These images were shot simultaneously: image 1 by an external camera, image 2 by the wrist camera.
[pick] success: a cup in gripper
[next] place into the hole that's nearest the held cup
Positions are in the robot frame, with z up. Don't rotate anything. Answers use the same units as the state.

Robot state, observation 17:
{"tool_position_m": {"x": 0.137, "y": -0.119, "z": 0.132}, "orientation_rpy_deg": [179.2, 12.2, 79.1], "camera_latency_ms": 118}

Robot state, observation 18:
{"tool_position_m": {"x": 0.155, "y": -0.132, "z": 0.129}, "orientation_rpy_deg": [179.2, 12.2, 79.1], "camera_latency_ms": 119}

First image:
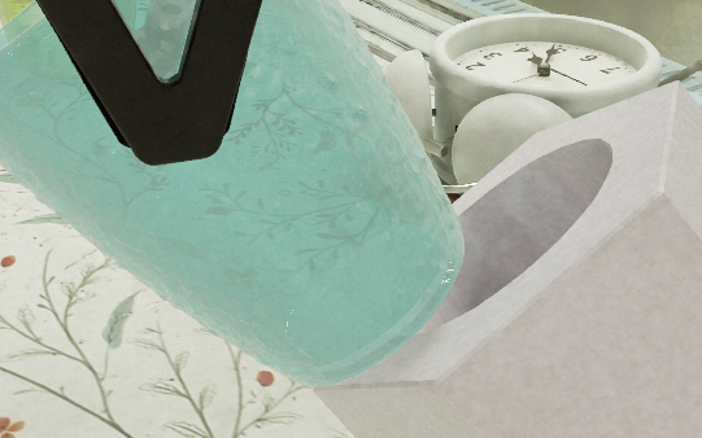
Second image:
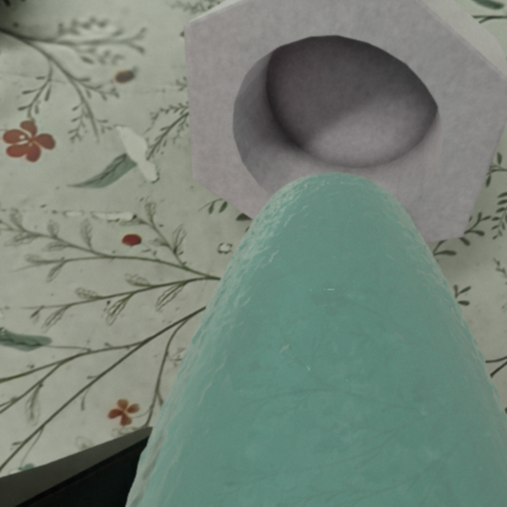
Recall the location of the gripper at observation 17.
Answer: {"x": 0.137, "y": -0.119, "z": 0.132}
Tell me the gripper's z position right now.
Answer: 0.129 m
